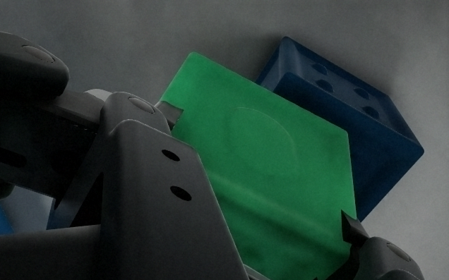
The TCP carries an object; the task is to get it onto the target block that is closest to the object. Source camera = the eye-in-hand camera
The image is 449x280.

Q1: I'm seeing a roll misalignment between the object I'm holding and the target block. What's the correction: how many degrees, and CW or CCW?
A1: 2° CW
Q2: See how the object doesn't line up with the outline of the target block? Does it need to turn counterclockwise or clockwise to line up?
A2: clockwise
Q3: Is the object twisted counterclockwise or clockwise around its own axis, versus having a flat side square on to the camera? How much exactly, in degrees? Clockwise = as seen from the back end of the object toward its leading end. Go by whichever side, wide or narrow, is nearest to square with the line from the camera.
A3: clockwise, 14 degrees
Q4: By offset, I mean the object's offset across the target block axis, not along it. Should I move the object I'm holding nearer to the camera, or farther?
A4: I should move it farther.
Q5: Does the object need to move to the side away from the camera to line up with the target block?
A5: Yes
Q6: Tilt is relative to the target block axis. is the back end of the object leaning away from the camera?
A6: yes
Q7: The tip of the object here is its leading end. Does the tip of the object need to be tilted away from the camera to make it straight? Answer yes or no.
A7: yes
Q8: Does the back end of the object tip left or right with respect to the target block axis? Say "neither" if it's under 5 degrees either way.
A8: neither
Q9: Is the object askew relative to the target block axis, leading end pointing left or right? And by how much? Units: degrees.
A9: right, 4 degrees
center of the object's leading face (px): [234, 152]
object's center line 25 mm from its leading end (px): [220, 200]
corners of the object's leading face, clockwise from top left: [192, 48], [350, 130], [266, 233], [136, 170]
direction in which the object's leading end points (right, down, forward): [0.18, -0.54, 0.82]
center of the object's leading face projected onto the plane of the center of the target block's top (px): [234, 147]
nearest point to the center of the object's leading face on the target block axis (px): [311, 179]
